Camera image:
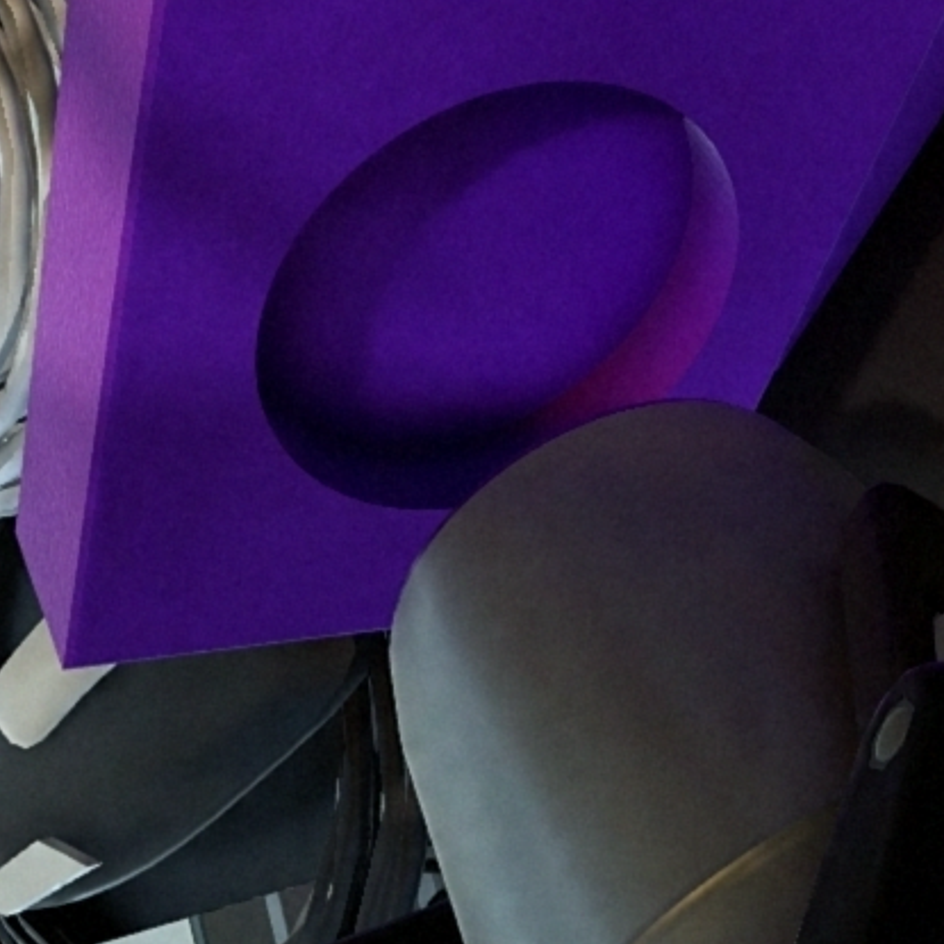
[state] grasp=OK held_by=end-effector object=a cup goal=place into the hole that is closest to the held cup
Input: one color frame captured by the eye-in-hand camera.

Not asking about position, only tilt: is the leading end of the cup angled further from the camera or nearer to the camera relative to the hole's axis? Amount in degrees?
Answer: 3.9° further
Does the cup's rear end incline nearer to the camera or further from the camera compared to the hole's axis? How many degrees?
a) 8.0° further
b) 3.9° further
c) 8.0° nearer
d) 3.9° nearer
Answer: d
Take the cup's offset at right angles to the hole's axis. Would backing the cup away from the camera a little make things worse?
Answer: Yes
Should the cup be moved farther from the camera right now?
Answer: No
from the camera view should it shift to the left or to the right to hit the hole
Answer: to the right
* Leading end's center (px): [606, 582]
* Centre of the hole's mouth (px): [509, 317]
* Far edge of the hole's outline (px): [592, 457]
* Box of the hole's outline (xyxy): [255, 82, 738, 509]
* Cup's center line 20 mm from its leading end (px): [680, 698]
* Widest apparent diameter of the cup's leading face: 466 px
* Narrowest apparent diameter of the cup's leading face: 290 px
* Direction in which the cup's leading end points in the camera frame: [-0.43, -0.68, 0.59]
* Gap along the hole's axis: 33.2 mm
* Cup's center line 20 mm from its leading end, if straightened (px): [681, 704]
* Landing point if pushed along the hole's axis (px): [498, 405]
